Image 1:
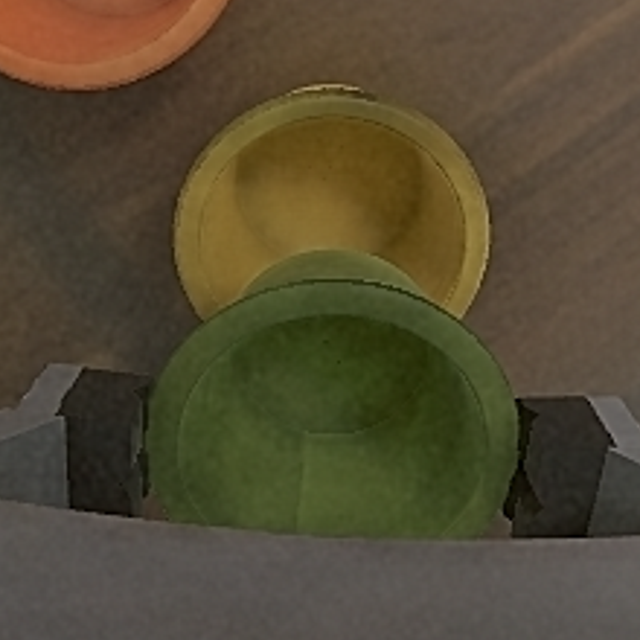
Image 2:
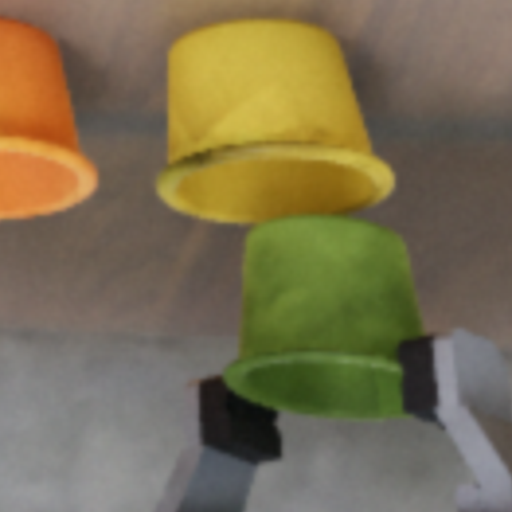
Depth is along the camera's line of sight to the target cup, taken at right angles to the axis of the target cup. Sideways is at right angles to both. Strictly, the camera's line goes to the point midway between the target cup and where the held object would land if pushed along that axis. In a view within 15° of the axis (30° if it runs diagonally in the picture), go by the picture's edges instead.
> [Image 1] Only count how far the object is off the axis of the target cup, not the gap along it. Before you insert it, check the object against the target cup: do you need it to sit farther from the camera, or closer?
Closer
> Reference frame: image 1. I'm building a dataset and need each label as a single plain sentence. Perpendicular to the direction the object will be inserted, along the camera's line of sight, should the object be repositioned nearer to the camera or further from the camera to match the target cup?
It should be repositioned nearer to the camera.
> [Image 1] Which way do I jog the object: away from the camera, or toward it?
toward
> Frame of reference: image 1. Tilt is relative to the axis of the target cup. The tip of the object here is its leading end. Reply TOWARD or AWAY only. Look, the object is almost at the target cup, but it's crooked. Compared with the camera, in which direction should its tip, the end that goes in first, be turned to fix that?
TOWARD
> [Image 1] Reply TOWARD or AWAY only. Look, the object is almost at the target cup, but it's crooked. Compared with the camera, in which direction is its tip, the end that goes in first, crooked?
AWAY
